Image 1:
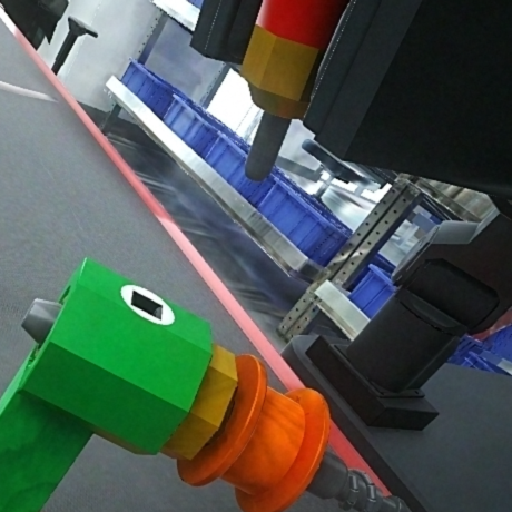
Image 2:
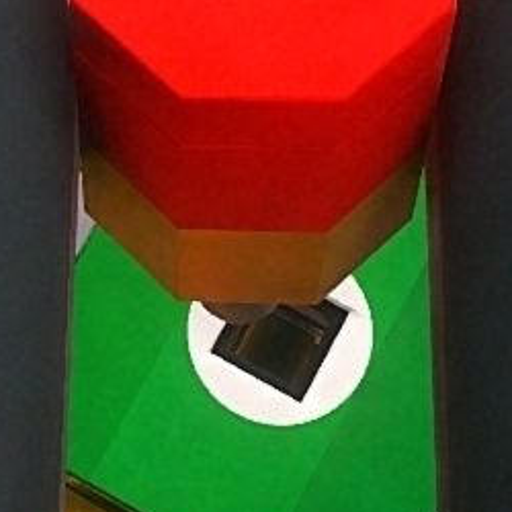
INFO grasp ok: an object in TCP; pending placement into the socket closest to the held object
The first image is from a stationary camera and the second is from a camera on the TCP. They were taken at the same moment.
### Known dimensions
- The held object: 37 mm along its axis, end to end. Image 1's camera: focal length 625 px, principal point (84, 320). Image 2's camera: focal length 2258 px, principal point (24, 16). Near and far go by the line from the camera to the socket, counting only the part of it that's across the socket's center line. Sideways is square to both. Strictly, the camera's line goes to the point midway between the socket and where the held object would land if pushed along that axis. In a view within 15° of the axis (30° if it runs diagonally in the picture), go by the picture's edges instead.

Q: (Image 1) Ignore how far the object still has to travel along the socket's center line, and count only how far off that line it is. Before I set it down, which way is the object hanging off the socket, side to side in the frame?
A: Right
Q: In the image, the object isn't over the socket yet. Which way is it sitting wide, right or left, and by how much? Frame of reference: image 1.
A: Right, 3.6 mm
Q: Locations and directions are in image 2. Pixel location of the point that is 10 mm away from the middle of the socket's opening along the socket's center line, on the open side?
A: (285, 315)
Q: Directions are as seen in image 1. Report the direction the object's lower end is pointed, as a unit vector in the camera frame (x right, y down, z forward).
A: [-0.18, 0.78, 0.61]
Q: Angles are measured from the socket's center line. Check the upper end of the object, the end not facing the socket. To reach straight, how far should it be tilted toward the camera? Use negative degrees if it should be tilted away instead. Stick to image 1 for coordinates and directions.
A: -11°
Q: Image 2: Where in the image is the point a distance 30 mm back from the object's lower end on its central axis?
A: (256, 20)
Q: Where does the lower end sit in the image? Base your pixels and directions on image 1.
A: (254, 178)
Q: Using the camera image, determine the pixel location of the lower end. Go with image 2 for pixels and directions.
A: (238, 296)
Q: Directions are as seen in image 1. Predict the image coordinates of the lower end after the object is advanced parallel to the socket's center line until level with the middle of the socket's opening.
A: (160, 316)
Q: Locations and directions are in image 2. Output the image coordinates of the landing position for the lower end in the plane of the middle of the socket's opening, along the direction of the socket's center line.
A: (230, 356)
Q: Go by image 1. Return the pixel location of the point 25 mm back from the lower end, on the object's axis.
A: (308, 35)
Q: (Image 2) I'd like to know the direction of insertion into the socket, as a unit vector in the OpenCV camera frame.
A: [0.08, 0.24, 0.97]
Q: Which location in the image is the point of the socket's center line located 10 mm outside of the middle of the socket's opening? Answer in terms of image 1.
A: (172, 267)
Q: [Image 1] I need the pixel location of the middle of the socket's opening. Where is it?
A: (147, 304)
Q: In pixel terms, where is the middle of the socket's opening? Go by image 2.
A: (280, 331)
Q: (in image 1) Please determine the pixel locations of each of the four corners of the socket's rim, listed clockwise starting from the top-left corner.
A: (135, 290), (161, 304), (160, 319), (132, 304)
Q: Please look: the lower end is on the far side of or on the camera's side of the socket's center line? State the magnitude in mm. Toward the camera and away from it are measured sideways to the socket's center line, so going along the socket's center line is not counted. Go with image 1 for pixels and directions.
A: camera's side, 1.4 mm
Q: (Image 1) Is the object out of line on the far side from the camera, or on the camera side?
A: On the camera side, 1.4 mm.
